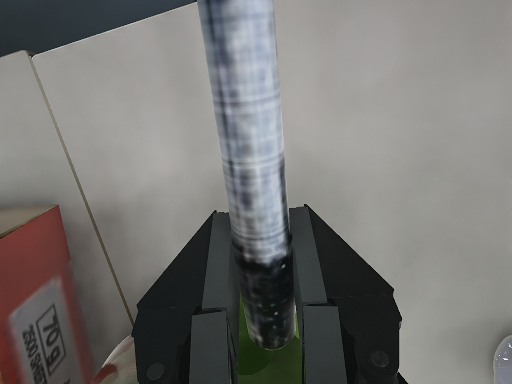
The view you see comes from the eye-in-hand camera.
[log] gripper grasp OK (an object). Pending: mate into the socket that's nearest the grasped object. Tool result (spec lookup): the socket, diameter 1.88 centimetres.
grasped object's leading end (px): (272, 335)
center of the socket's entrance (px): (246, 351)
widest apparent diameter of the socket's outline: 53 px
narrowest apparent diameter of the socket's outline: 44 px
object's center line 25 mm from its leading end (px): (266, 280)
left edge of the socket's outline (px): (220, 355)
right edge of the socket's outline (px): (273, 346)
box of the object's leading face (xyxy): [251, 319, 293, 352]
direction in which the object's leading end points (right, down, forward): [0.10, 0.89, 0.44]
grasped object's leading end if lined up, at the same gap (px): (245, 345)
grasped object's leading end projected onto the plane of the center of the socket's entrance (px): (273, 340)

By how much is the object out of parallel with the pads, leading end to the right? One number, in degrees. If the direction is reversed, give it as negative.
1.2

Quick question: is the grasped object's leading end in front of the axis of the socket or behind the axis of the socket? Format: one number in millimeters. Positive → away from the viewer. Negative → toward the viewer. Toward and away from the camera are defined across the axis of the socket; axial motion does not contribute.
2.5

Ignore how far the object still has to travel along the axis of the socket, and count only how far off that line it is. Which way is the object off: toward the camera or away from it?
Away from the camera, 2.5 mm.

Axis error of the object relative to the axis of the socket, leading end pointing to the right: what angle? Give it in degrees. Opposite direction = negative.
-0.6

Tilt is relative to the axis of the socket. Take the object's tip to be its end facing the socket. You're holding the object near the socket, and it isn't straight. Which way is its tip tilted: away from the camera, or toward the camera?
toward
